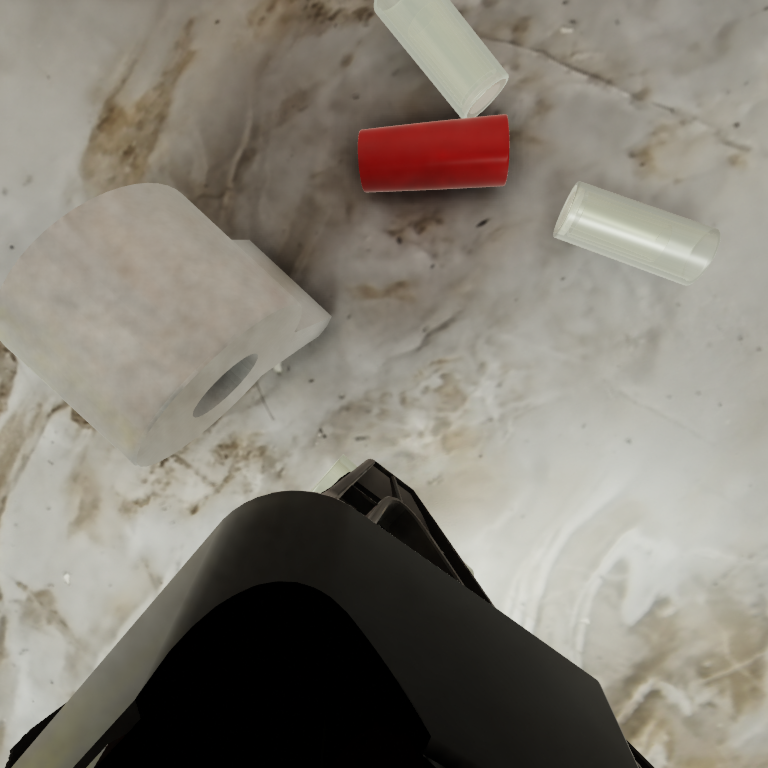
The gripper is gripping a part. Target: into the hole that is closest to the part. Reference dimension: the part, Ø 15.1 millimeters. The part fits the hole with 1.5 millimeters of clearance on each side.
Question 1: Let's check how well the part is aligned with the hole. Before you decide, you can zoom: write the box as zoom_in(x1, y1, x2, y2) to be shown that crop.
zoom_in(130, 320, 360, 550)
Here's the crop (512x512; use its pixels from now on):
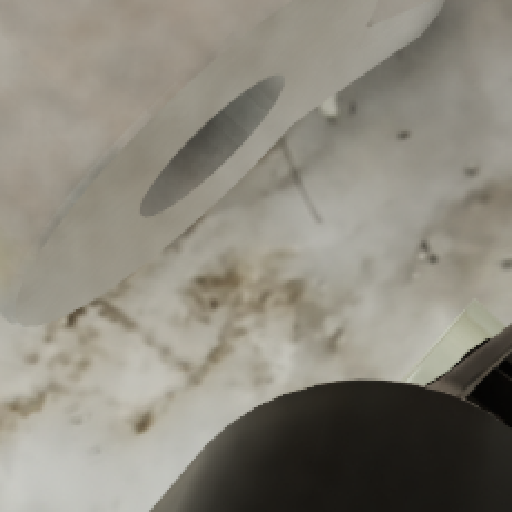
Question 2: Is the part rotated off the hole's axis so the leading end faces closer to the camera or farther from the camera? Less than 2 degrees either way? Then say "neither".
neither
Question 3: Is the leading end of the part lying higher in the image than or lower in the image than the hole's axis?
lower
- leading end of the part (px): [420, 359]
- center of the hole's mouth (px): [214, 145]
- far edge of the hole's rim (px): [228, 159]
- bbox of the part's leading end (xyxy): [365, 297, 474, 422]
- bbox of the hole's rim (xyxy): [140, 74, 284, 216]
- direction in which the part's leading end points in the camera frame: [-0.75, -0.66, 0.01]
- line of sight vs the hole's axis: 78.1 degrees
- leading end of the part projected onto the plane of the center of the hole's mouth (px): [203, 157]
